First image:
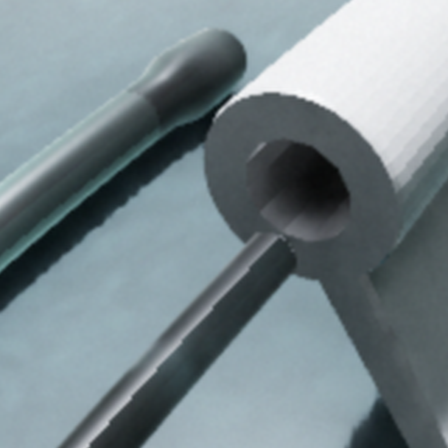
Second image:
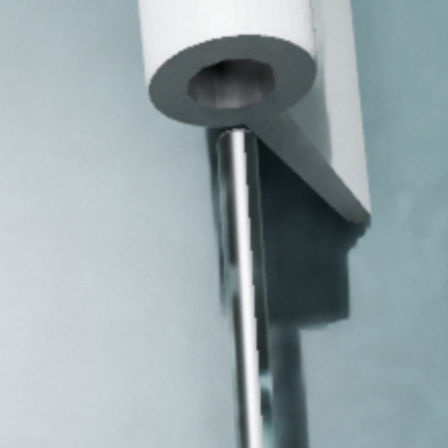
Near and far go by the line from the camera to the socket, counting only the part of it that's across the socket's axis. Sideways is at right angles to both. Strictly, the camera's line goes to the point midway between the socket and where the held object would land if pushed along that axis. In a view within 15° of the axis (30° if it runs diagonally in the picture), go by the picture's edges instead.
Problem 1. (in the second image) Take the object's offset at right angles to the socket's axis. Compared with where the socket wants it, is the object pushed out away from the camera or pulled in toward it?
Pushed out
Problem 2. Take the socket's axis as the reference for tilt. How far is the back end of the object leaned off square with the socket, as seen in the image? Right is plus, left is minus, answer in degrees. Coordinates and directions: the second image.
-2°
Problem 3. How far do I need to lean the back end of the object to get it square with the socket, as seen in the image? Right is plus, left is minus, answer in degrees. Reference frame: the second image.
2°
